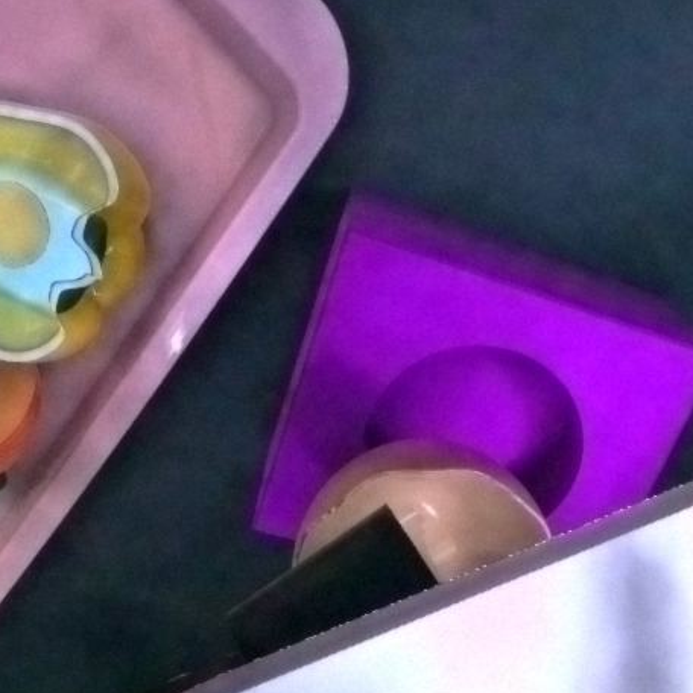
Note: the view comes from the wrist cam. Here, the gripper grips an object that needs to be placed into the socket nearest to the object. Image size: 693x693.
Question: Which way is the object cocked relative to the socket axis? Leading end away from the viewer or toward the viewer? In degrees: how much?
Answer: toward, 1.3 deg
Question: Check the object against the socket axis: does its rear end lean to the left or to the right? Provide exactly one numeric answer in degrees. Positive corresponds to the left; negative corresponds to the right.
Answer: -1.5
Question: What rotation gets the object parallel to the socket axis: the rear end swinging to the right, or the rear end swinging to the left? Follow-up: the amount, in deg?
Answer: left, 1.5 deg
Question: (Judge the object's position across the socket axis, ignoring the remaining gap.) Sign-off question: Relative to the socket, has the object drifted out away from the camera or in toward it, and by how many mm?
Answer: Out away from the camera, 3.7 mm
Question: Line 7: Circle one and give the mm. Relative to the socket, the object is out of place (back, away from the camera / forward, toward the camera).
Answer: Back, away from the camera, 3.7 mm
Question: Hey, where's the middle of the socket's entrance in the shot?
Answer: (473, 451)
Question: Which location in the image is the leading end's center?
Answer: (414, 501)
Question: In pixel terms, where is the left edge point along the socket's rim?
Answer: (363, 468)
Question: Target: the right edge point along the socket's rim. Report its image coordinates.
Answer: (583, 434)
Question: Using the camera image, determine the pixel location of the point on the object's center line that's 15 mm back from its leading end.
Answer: (420, 542)
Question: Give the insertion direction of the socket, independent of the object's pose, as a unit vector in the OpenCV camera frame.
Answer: [-0.05, -0.45, 0.89]
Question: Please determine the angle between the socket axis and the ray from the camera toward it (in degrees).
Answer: 25.9 deg
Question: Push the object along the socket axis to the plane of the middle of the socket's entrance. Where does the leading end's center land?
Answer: (412, 477)
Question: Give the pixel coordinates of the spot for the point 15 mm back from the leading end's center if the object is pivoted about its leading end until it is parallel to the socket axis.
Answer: (417, 541)
